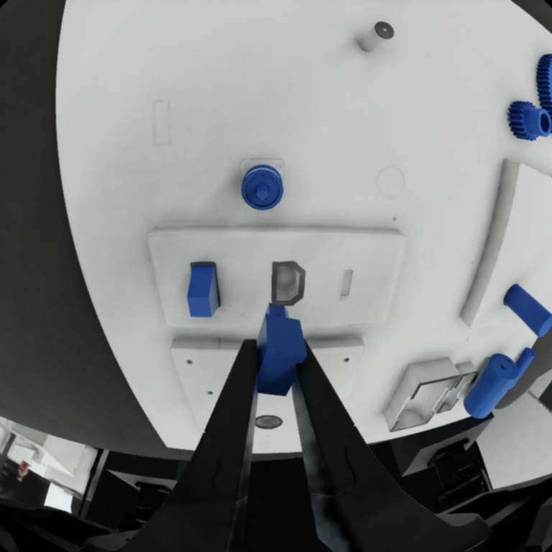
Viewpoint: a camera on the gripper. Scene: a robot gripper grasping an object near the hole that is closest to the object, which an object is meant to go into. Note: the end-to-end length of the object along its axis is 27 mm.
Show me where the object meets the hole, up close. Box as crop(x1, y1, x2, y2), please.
crop(180, 210, 380, 410)
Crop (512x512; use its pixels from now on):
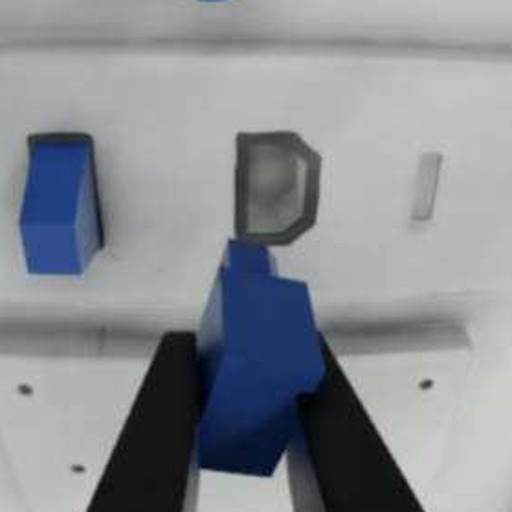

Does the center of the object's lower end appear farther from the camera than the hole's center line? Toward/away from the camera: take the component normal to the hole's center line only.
yes

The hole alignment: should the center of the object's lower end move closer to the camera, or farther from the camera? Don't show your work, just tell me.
closer

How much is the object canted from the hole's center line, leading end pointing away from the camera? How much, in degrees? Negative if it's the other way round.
0

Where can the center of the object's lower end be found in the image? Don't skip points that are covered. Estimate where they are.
[238, 286]

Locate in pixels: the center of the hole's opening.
[276, 192]

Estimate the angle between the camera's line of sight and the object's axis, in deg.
38

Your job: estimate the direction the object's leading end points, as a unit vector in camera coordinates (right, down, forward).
[-0.06, -0.48, 0.88]

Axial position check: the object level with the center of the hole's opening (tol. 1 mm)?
no

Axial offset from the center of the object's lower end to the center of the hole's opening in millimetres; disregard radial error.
21.9 mm

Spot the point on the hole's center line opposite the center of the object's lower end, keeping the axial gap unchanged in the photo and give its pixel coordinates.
[289, 267]

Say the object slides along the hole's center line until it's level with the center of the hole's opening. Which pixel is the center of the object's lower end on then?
[234, 209]
